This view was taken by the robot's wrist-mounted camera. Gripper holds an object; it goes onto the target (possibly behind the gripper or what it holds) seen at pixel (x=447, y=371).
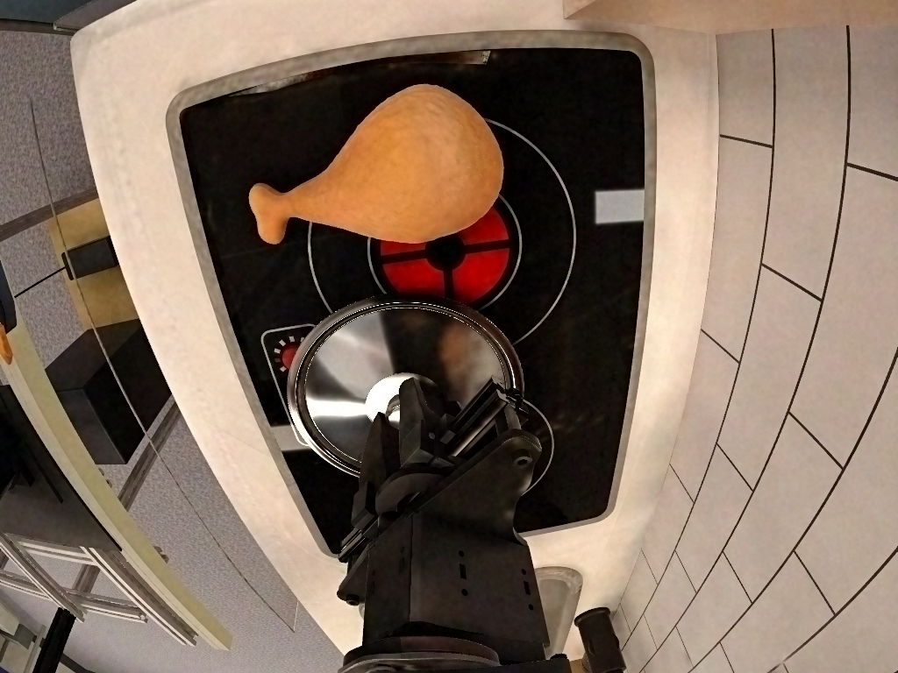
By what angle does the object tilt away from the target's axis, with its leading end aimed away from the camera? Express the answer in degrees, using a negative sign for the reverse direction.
-1
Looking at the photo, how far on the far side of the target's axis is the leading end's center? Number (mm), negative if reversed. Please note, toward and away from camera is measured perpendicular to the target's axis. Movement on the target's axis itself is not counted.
+1.4
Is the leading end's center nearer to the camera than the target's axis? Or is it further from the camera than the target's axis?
Further
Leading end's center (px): [405, 399]
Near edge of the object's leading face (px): [395, 304]
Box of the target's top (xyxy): [174, 50, 641, 554]
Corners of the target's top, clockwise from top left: [174, 110], [641, 50], [606, 515], [331, 554]
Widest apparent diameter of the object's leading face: 205 px
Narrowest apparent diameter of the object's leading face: 166 px
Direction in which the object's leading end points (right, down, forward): [-0.10, -0.48, 0.87]
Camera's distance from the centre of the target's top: 19.9 cm
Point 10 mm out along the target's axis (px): [449, 383]
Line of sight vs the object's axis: 37 deg
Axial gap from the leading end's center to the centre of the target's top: 16.6 mm
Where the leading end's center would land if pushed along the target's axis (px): [405, 377]
